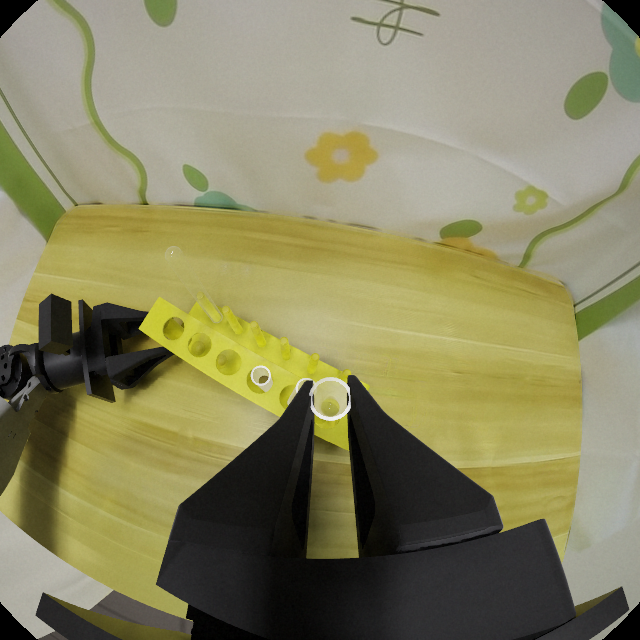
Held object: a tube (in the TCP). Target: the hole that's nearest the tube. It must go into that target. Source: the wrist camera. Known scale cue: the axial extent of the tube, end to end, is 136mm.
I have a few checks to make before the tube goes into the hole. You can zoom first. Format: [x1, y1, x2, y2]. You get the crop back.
[260, 340, 360, 440]
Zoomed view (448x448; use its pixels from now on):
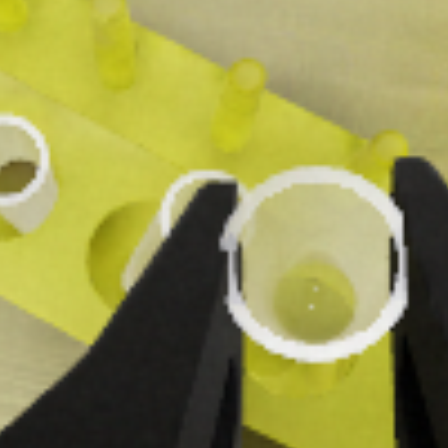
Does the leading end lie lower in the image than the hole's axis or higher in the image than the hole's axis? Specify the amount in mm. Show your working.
Leading end at (314, 302), hole at (299, 338)
Gap along the axis ≈ 15.2 mm
Pushed straight in, it lands at (305, 305)
Its miss has a component of 32.8 px up in the image
Scale that way ≈ 5.26 px/mm
Offset = 32.8 / 5.26 = 6.2 mm
So: higher, 6.2 mm
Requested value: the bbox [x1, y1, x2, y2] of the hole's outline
[238, 277, 360, 398]
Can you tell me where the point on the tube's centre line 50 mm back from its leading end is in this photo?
(315, 294)
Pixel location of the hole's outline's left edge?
(238, 338)
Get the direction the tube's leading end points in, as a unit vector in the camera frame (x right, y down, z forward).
[0.03, 0.31, 0.95]
